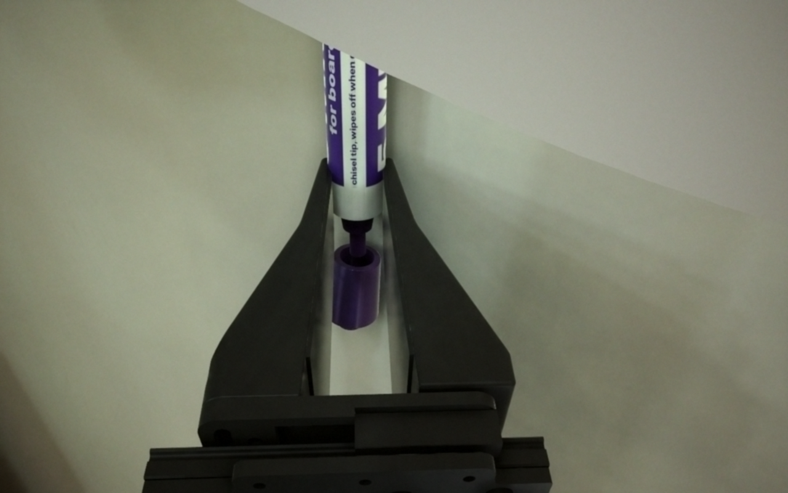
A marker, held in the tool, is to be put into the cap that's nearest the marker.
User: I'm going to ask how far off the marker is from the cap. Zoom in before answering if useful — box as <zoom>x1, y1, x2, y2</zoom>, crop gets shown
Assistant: <zoom>280, 170, 420, 310</zoom>
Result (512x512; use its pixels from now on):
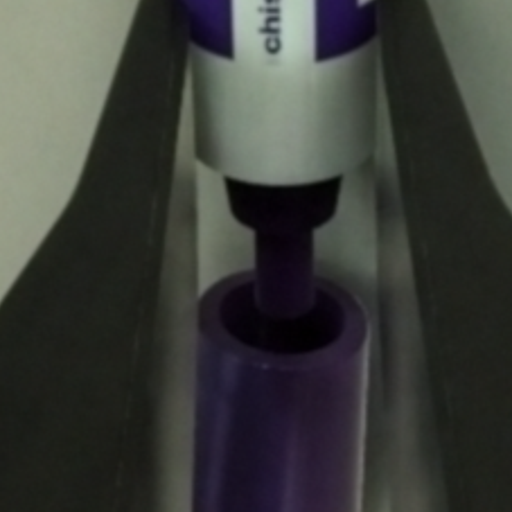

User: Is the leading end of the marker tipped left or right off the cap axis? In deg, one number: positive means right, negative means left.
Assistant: 6

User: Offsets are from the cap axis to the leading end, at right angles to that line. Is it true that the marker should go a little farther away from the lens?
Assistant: Yes

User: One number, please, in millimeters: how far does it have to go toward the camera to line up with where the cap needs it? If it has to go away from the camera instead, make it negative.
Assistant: -2 mm

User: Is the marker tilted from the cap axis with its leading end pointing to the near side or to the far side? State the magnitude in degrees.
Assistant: 1° to the far side
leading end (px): (285, 320)
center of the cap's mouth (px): (282, 315)
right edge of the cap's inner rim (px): (346, 322)
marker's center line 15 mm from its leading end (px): (283, 174)
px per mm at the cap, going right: 11.5
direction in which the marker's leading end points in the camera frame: [-0.02, 0.81, 0.58]
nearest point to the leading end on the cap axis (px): (283, 304)
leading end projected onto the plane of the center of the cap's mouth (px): (283, 331)
